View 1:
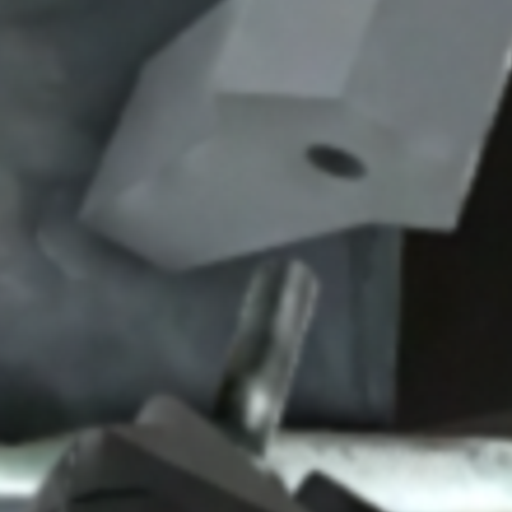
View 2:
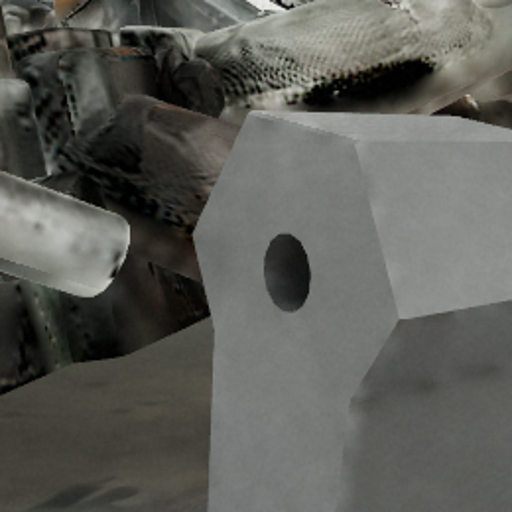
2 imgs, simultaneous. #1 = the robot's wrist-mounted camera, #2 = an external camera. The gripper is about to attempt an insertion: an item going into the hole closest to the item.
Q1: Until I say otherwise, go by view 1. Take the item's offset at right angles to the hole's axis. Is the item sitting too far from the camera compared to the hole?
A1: No
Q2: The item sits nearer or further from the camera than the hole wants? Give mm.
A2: Nearer, 3.5 mm.
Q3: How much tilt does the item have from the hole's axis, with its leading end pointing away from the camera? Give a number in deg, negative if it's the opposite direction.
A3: +25.1
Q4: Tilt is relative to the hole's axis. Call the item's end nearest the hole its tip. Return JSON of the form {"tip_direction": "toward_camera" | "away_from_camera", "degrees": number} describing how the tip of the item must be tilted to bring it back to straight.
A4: {"tip_direction": "toward_camera", "degrees": 25.1}
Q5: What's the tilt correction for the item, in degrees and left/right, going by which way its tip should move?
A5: 3.2° right
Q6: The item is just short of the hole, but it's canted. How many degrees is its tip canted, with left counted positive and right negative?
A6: +3.2°
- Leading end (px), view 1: (286, 279)
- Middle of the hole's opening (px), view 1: (336, 162)
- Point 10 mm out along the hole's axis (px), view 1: (309, 229)
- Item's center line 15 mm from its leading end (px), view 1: (259, 367)
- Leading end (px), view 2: (107, 258)
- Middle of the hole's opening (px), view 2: (286, 272)
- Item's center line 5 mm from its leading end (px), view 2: (55, 240)
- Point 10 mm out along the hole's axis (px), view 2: (200, 283)
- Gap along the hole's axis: 18.5 mm
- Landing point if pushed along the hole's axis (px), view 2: (279, 242)
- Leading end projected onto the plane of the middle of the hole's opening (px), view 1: (336, 151)
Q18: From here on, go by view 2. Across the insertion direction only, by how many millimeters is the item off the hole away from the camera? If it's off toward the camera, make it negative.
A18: +0.7 mm
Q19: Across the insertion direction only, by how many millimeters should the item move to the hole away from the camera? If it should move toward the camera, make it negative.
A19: -0.7 mm
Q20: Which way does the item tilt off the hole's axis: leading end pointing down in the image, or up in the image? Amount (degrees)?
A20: 25.3 degrees down
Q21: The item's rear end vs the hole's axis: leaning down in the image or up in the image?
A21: Up
